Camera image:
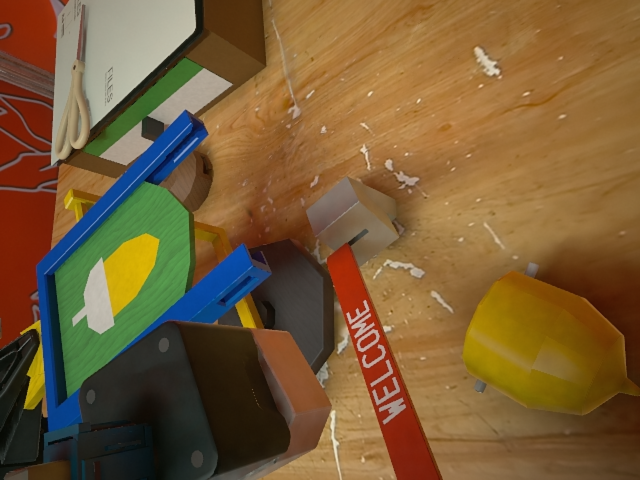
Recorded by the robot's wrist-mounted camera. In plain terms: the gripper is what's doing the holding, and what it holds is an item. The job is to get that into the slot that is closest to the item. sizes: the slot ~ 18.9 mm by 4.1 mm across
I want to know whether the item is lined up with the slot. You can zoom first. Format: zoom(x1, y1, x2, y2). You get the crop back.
zoom(260, 200, 410, 350)
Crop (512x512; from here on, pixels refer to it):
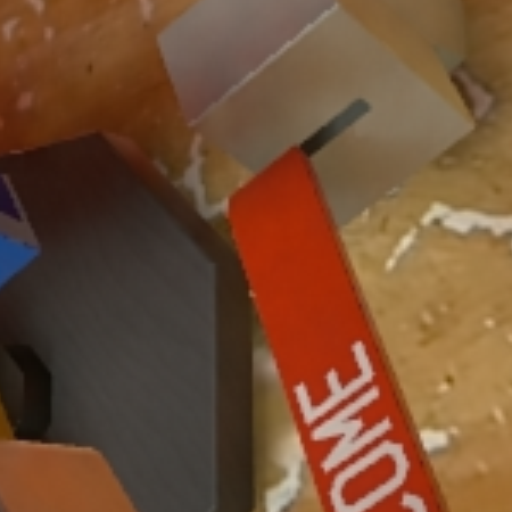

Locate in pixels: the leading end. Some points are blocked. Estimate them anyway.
(263, 172)

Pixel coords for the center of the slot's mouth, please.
(326, 134)

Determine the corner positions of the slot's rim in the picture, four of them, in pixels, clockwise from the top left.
(279, 160), (360, 96), (373, 107), (293, 170)

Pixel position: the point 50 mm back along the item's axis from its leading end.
(341, 390)

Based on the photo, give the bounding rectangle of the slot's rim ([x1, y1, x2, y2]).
[279, 96, 373, 170]

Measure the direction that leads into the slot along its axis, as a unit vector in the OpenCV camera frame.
[-0.24, -0.65, 0.72]

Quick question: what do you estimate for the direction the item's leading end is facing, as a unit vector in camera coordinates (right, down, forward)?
[-0.22, -0.66, 0.72]

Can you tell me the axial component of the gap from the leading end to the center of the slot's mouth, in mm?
3 mm

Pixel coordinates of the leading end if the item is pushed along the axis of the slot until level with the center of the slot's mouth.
(258, 160)

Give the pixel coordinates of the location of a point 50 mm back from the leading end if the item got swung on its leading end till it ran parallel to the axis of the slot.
(347, 386)

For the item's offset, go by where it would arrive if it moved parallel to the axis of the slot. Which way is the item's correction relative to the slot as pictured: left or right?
Right

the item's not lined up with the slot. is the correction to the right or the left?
to the right

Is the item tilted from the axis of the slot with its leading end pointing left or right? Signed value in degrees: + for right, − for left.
1.3

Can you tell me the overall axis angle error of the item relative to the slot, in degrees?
1.3 deg

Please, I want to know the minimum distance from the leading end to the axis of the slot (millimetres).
13 mm
